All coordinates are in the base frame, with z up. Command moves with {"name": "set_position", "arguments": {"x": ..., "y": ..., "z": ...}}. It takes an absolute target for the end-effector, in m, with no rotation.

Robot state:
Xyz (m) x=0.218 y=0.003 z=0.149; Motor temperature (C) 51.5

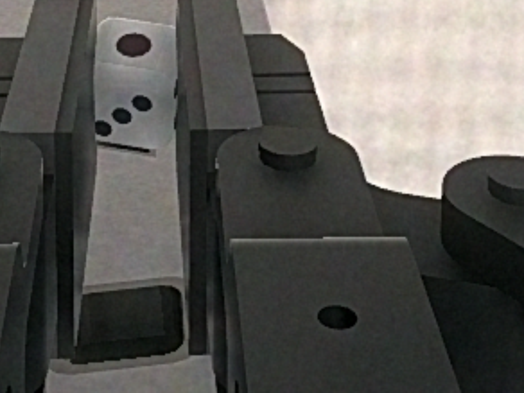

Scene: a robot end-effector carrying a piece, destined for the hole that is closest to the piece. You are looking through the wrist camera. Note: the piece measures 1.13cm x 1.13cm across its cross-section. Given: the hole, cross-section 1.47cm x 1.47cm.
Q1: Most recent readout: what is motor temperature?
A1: 51.5 C
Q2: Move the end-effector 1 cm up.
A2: {"name": "set_position", "arguments": {"x": 0.218, "y": 0.003, "z": 0.159}}
